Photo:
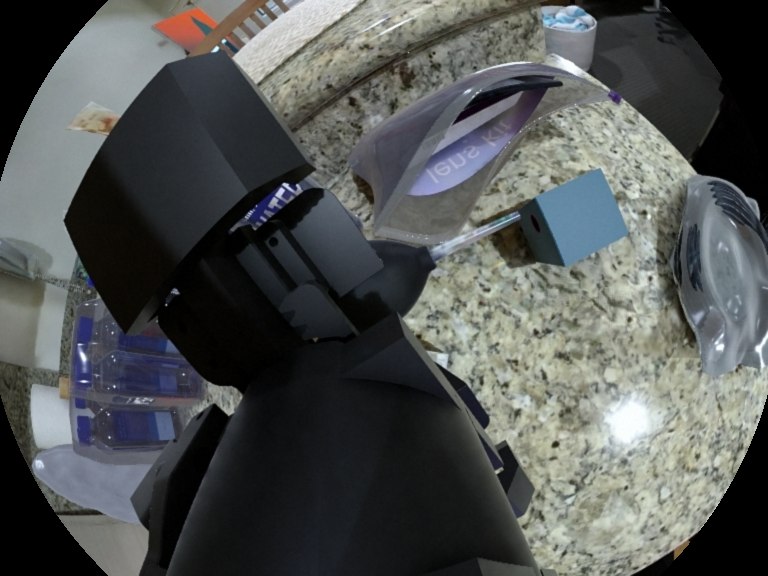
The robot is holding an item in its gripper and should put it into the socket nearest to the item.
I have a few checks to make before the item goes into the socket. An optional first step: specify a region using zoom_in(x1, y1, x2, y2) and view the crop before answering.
zoom_in(470, 170, 570, 270)
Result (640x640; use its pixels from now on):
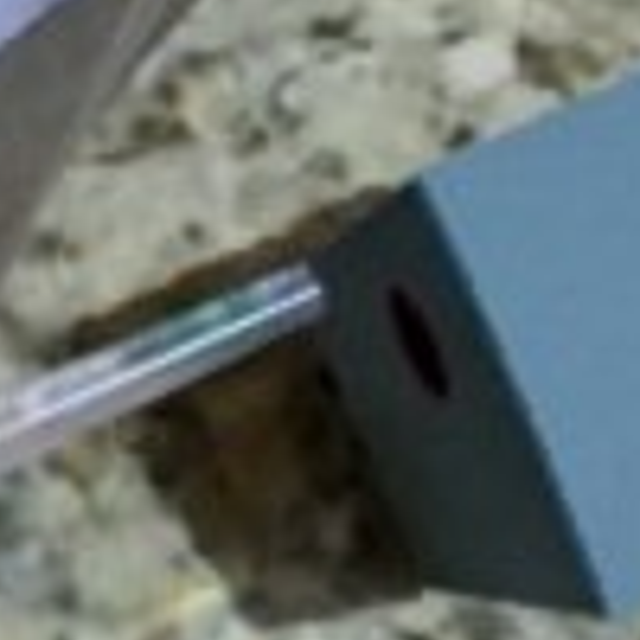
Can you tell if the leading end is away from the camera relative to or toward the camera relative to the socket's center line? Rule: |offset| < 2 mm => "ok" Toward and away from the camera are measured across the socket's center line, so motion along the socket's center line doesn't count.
Toward
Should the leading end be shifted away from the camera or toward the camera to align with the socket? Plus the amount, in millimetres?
4 mm away
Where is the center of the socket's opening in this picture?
x=418, y=344
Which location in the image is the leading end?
x=322, y=284
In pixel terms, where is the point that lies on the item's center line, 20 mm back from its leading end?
x=121, y=379
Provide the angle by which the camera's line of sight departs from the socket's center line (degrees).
74
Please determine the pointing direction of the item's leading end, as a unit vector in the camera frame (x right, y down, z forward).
[0.86, -0.41, -0.30]
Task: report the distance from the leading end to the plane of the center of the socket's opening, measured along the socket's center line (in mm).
7
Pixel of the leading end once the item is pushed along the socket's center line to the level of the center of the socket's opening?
x=388, y=253
